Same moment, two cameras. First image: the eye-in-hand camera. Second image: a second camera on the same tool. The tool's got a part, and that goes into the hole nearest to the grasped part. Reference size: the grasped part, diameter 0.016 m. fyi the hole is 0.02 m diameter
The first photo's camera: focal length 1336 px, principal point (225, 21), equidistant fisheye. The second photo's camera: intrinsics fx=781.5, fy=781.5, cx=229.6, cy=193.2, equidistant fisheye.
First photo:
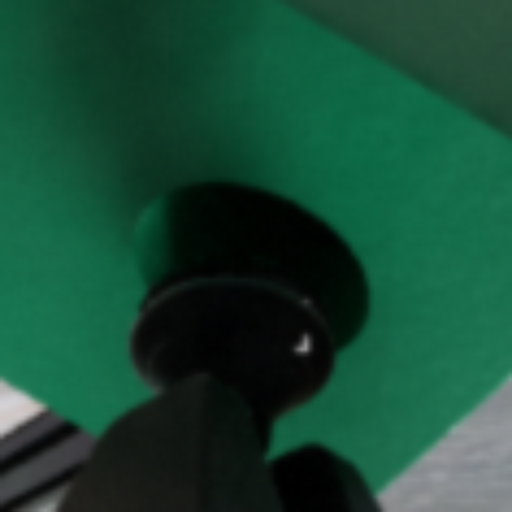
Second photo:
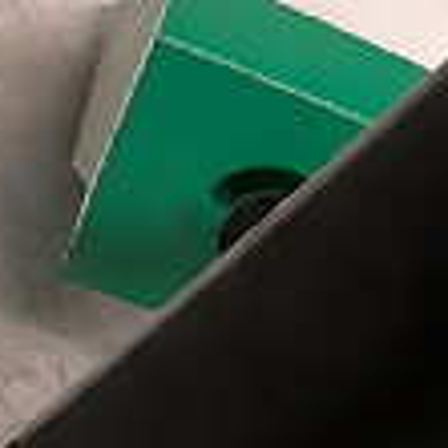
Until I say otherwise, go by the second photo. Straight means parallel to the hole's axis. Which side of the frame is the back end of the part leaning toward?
Right
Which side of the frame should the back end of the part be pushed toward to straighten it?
Left
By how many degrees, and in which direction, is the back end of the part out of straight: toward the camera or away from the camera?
15.2°, toward the camera
